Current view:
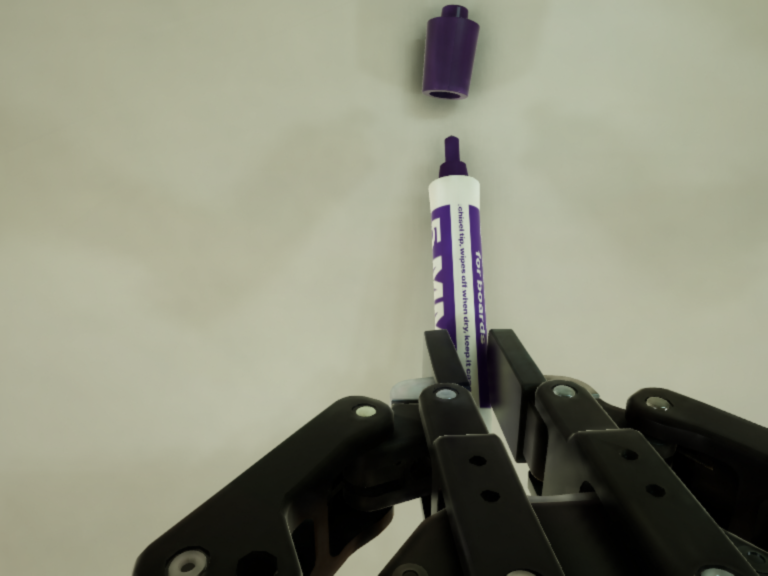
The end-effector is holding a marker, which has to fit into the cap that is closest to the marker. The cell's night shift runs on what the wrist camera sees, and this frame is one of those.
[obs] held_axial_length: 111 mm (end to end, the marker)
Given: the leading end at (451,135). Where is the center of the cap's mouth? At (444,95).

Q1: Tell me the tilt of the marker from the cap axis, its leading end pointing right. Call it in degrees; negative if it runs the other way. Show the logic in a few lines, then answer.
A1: Leading end at (451,135)
50 mm back along its center line: (458,273)
If it were straight, that would be at (433,277)
The difference has a component of 22.2 px right
At about 2.94 px/mm, that's 22.2 / 2.94 = 7.6 mm
Its back end leans asin(7.6 / 50) = 9° that way, so its leading end points left
So: -9

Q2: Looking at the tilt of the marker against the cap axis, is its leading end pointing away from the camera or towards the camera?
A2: Away

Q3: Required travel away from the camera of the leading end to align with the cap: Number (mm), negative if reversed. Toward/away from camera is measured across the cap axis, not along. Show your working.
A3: Leading end at (451,135), cap at (444,95)
Gap along the axis ≈ 14.5 mm
Pushed straight in, it lands at (456,91)
Its miss has a component of 4.6 px towards the camera
Scale that way ≈ 0.6 px/mm
Offset = 4.6 / 0.6 = 7.7 mm
So: 7.7
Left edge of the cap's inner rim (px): (429,93)
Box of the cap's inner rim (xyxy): [429, 91, 460, 98]
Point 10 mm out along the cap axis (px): (441,123)
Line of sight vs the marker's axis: 61°
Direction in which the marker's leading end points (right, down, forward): [-0.01, -0.97, 0.25]
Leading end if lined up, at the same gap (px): (439,136)
